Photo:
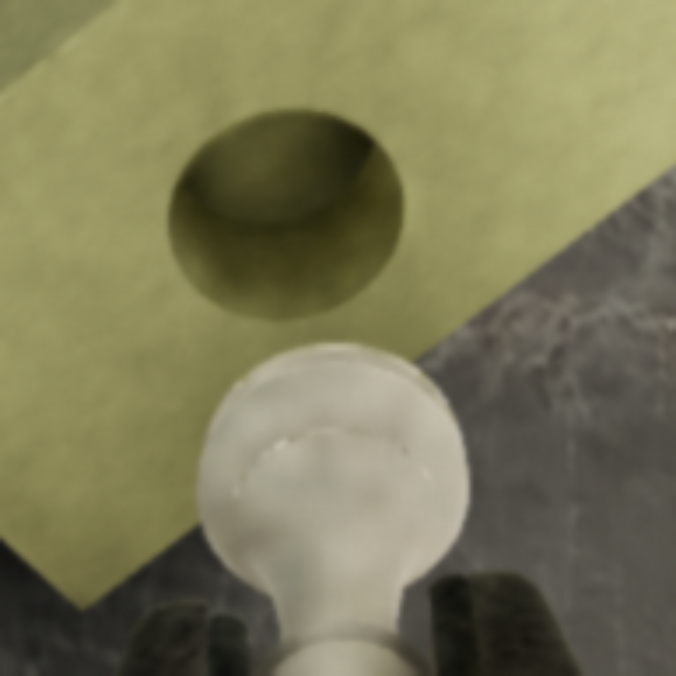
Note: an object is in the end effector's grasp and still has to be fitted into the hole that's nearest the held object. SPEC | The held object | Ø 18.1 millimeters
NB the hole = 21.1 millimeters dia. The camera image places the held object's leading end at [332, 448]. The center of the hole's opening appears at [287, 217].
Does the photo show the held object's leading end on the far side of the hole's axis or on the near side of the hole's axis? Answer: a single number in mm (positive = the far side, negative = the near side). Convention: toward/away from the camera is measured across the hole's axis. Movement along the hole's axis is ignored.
-2.0
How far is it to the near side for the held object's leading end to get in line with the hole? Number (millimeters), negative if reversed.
-2.0
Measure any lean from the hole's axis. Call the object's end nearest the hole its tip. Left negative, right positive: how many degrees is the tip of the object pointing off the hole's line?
5°
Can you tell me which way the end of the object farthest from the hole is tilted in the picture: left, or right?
Left
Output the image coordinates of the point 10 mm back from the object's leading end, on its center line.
[336, 553]
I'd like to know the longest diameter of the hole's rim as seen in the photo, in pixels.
239
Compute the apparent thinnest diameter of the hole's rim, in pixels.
208
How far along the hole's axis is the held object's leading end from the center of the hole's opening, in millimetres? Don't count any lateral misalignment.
34.0 mm
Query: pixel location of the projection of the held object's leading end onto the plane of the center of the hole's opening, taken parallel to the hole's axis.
[286, 196]
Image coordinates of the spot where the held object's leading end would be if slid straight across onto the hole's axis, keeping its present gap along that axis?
[333, 472]
